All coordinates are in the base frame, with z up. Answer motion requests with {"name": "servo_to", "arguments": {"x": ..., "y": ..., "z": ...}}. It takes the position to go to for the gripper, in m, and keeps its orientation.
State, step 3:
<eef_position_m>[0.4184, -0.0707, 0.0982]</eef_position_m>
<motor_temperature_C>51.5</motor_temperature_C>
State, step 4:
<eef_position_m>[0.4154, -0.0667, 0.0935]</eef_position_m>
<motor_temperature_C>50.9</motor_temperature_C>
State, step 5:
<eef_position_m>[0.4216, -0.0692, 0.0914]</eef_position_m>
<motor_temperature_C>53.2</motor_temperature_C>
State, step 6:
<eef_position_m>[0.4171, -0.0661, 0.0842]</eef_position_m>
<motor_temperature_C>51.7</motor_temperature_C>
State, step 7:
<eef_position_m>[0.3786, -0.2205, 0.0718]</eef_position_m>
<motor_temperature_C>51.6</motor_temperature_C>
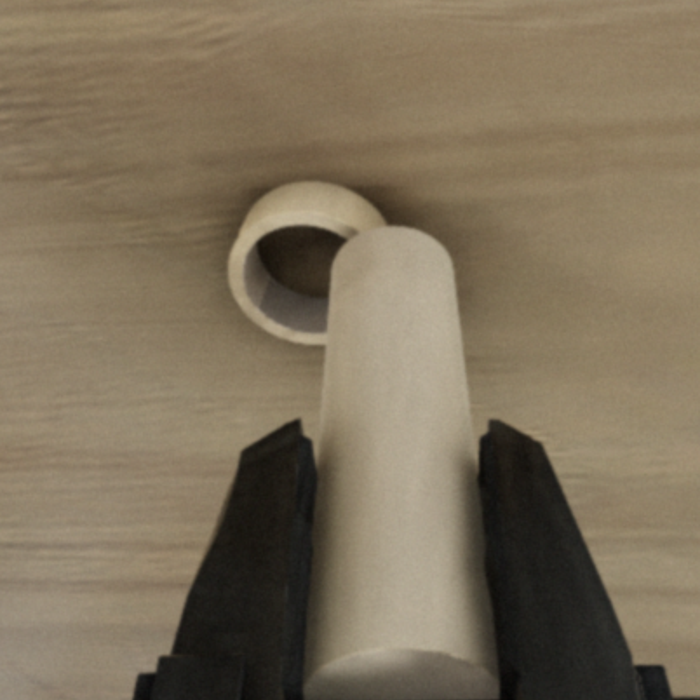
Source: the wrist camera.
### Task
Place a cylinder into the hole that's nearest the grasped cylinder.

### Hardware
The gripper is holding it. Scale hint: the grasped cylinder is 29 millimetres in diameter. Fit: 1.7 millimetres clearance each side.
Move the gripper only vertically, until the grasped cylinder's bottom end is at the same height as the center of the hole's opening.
{"name": "servo_to", "arguments": {"x": 0.3786, "y": -0.2205, "z": 0.0693}}
